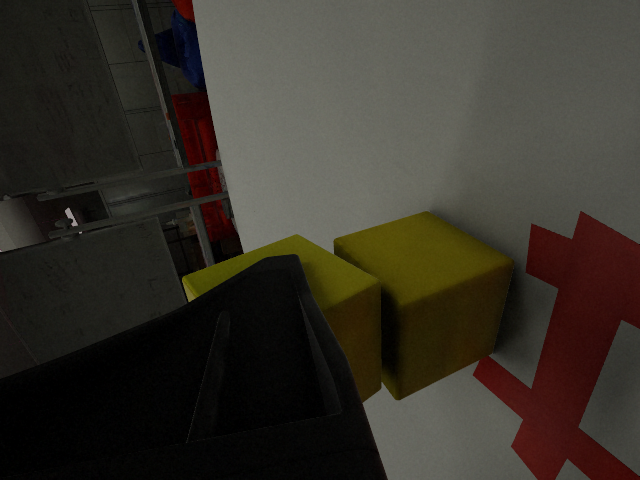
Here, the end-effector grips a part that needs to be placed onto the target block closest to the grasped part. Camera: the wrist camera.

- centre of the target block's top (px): (362, 316)
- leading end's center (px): (338, 306)
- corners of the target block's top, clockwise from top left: (331, 237), (401, 305), (396, 403), (337, 323)
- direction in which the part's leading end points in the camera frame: [0.80, -0.32, 0.50]
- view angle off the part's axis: 61.9°
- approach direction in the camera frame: [0.91, -0.27, 0.33]
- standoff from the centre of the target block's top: 8.3 mm
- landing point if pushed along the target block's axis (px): (356, 299)
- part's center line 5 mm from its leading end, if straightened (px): (326, 311)
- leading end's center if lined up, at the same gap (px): (343, 323)
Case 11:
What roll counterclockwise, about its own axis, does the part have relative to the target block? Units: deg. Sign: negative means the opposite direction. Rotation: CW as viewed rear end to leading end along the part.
+3.8
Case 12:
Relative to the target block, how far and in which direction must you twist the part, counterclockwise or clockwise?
Twist it 3.8° clockwise.
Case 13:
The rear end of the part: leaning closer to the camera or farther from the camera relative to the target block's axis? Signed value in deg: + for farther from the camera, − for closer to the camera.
-9.8
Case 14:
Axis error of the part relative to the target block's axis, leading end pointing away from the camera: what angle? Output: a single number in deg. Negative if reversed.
+9.8
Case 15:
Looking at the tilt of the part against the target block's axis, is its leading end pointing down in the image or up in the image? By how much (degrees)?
up, 6.9°
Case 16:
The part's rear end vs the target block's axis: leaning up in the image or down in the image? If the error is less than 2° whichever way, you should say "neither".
down
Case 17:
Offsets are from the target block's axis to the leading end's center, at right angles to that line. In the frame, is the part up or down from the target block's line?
It's up from the line in the frame.
